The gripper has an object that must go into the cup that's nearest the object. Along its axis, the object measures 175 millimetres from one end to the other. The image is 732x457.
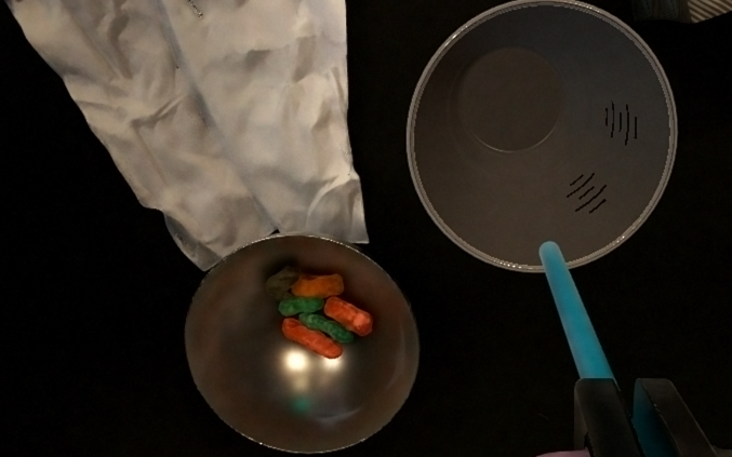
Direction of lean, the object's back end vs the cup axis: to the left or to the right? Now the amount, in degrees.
0.2° left
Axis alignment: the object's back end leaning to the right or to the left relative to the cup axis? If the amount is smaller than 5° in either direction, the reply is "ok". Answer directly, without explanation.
ok
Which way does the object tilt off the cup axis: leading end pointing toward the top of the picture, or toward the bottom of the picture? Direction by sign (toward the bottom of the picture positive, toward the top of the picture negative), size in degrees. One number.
-0.9
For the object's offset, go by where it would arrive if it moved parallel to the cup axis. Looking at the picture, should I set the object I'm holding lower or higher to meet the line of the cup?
higher
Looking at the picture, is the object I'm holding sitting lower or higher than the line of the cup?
lower
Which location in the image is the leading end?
[549, 250]
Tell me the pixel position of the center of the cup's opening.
[542, 142]
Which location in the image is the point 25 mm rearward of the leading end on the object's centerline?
[556, 271]
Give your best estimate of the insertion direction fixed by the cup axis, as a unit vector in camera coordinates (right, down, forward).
[-0.03, -0.34, 0.94]
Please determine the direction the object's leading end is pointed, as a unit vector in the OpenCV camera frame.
[-0.03, -0.36, 0.93]
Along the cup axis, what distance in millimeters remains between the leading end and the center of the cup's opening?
Hard to tell from nearly end-on: probably 23 to 57 mm. A look from the side would help.
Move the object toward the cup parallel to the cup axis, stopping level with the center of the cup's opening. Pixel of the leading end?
[541, 231]
